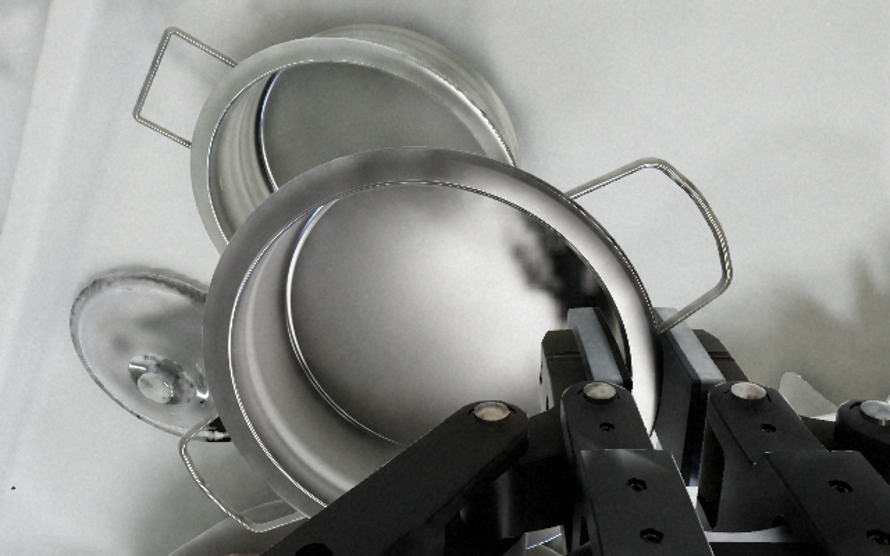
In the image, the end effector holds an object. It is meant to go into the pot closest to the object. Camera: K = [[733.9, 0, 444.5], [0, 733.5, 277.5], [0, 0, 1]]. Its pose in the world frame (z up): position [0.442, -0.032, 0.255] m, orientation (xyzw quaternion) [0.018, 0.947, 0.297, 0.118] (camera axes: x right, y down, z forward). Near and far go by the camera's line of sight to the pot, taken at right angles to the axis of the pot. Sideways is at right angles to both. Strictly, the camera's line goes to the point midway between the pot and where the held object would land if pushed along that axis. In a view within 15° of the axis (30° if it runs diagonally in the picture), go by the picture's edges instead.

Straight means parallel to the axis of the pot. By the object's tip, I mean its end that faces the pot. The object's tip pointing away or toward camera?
away

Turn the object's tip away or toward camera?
toward

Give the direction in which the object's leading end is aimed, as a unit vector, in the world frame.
[0.10, 0.22, -0.97]

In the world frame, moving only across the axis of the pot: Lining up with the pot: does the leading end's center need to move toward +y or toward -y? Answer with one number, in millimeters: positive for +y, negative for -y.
-12.5

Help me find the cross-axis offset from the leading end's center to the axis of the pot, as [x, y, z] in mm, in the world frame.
[31.4, -12.5, 0.0]

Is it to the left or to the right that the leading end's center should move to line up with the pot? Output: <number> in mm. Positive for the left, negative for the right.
33.5

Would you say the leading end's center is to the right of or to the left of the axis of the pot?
right

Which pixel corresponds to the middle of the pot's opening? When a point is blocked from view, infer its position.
(352, 213)

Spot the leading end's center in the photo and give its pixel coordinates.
(443, 318)

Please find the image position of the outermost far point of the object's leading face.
(376, 441)

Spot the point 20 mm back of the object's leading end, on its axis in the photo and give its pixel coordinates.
(430, 356)

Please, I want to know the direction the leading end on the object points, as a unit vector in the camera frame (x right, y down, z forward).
[0.14, -0.37, 0.92]

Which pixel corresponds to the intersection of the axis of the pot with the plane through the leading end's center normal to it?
(315, 273)

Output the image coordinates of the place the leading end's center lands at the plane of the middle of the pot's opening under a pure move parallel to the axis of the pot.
(465, 254)

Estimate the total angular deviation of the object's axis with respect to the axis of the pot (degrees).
14.1°
